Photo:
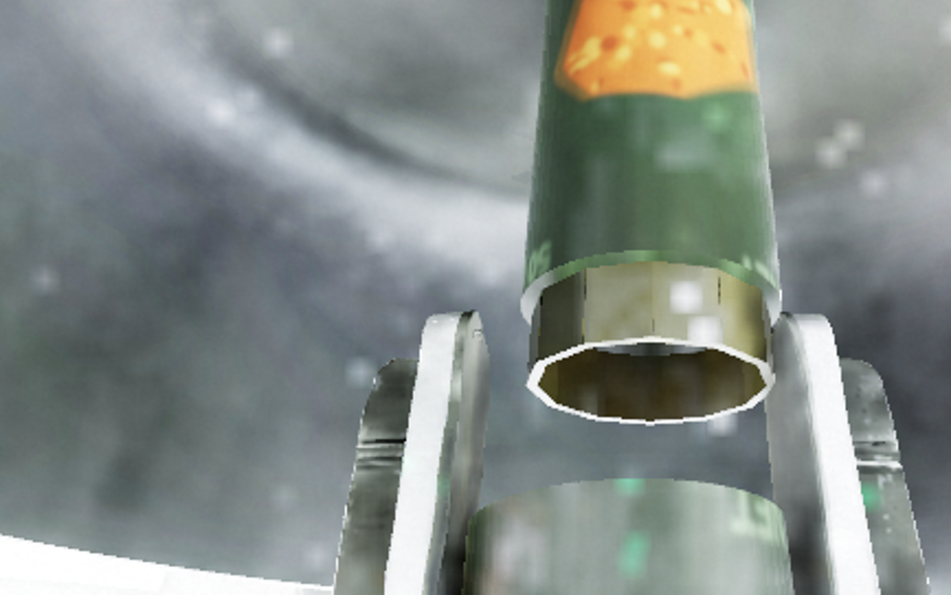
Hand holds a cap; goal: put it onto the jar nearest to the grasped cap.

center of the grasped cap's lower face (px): (626, 530)
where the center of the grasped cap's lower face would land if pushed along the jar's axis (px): (629, 371)
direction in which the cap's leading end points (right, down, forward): [-0.03, -0.79, 0.62]
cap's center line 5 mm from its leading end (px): (627, 573)
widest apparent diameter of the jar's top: 247 px
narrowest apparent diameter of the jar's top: 85 px
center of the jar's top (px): (651, 386)
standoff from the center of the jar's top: 21 mm

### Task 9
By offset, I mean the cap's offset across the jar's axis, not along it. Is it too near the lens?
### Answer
Yes

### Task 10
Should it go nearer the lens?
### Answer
No
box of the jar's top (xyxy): [528, 338, 775, 424]
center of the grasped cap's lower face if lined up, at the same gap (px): (651, 540)

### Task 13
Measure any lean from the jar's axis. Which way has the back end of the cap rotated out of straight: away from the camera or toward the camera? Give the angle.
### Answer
Toward the camera, 4°

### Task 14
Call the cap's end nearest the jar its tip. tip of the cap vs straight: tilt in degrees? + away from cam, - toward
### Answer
+4°

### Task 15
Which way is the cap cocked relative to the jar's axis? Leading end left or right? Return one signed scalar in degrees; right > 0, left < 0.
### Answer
-2

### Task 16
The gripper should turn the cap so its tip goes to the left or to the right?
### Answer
So the tip goes to the right.

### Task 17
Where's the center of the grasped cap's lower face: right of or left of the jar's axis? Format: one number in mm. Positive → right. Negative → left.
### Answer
-3

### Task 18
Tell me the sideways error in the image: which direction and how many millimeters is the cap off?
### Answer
Left, 3 mm
